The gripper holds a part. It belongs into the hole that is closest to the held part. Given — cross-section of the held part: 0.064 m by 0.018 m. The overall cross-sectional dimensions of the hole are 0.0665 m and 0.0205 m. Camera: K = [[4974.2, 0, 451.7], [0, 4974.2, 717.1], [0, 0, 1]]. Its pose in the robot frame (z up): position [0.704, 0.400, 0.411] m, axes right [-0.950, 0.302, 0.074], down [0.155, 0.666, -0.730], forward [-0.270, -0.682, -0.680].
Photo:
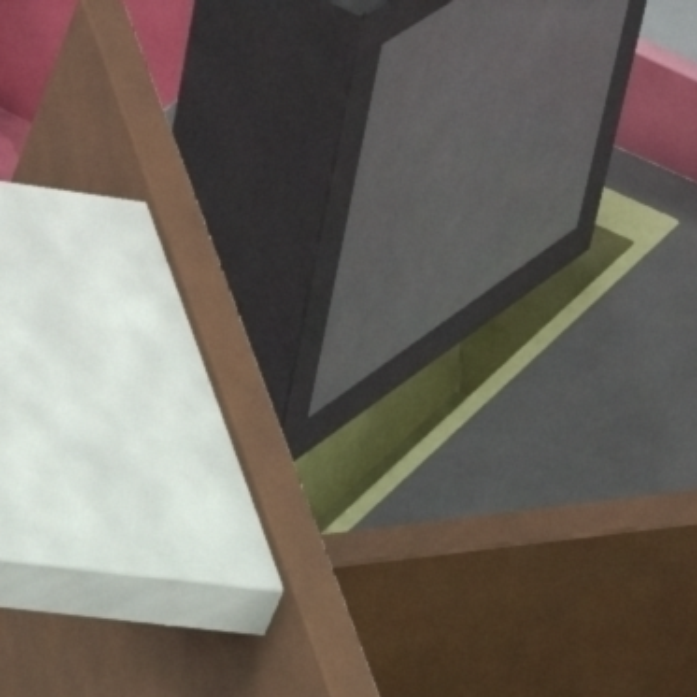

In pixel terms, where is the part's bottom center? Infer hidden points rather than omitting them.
(365, 324)

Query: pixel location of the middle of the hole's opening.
(388, 357)

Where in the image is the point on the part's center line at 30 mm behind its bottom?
(417, 72)

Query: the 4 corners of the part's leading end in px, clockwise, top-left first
(122, 404), (450, 185), (590, 250), (272, 479)

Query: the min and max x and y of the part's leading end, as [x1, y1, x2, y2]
[122, 185, 590, 479]

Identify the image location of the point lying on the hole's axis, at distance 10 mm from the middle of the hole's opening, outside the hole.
(394, 281)

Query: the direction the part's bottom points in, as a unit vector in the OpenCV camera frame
[-0.18, 0.80, 0.57]

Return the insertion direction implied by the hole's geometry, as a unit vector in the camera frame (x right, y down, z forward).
[-0.07, 0.73, 0.68]

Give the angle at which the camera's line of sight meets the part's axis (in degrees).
59°

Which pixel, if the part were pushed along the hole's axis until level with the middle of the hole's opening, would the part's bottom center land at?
(362, 366)

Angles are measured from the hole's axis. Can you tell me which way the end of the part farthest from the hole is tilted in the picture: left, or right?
Right

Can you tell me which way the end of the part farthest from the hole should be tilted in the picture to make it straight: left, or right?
Left

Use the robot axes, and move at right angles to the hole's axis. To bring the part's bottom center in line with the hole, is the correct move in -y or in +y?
-y

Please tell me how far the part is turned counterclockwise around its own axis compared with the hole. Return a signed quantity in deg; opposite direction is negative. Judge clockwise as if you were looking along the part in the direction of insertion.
1

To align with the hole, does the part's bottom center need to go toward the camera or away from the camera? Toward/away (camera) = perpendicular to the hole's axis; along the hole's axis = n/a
away

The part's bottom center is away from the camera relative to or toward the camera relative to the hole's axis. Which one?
toward

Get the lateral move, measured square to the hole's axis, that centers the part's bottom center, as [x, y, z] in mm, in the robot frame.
[-3.1, -0.9, 0.0]

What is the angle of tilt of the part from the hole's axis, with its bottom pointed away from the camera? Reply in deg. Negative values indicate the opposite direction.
-7

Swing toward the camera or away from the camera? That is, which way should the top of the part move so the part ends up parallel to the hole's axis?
toward

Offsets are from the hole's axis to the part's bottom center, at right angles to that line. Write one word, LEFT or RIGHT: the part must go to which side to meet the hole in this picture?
RIGHT

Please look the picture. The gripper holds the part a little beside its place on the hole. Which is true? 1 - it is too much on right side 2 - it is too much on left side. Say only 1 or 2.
2

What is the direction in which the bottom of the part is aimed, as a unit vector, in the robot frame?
[0.14, 0.09, -0.99]
